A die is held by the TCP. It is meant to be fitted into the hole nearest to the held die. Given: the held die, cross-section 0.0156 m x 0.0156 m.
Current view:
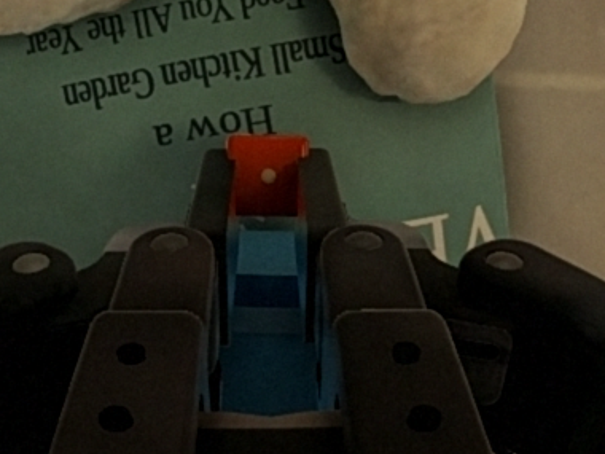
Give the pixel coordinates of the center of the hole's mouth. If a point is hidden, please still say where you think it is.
x=264, y=289
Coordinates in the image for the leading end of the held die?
x=264, y=214
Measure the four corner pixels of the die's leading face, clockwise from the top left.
x=225, y=210, x=297, y=211, x=308, y=217, x=226, y=217
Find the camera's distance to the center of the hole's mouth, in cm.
13.7 cm
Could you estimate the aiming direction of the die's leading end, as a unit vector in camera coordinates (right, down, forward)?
[-0.02, 1.00, 0.06]
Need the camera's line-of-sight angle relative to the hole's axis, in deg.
72
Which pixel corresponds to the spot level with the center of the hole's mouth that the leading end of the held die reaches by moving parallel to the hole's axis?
x=263, y=289
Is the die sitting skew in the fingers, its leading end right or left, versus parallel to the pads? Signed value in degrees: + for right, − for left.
-1
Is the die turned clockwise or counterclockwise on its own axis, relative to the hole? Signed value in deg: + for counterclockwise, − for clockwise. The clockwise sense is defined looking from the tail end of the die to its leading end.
6
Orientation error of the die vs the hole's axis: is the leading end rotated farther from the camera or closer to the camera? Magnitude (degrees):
7° closer
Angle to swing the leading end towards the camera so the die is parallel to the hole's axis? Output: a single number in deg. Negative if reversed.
-7
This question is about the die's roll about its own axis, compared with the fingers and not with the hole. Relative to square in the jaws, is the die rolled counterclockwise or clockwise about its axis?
counterclockwise
